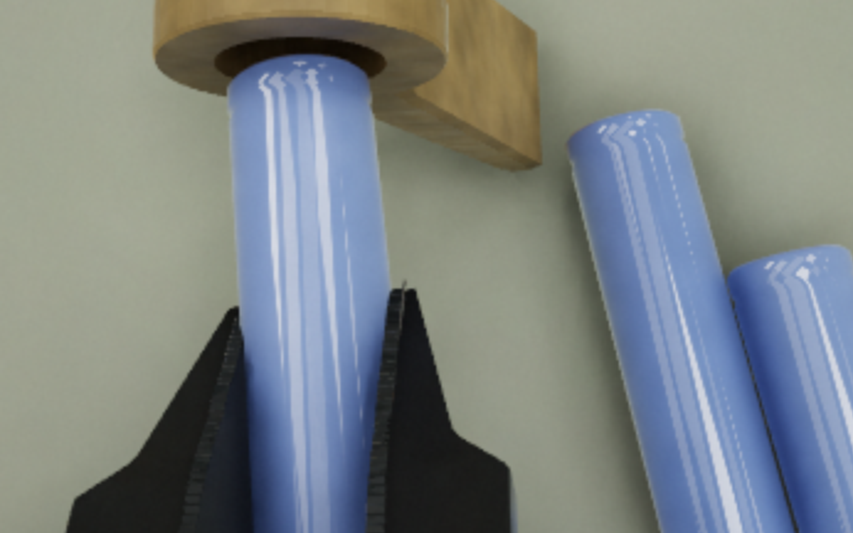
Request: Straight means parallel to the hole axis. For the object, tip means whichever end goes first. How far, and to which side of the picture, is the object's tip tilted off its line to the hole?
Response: 5° to the left
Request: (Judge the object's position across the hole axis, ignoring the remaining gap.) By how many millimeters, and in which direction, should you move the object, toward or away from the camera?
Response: 2 mm toward the camera
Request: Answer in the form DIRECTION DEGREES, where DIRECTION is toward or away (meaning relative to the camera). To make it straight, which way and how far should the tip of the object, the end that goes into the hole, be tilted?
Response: toward 9
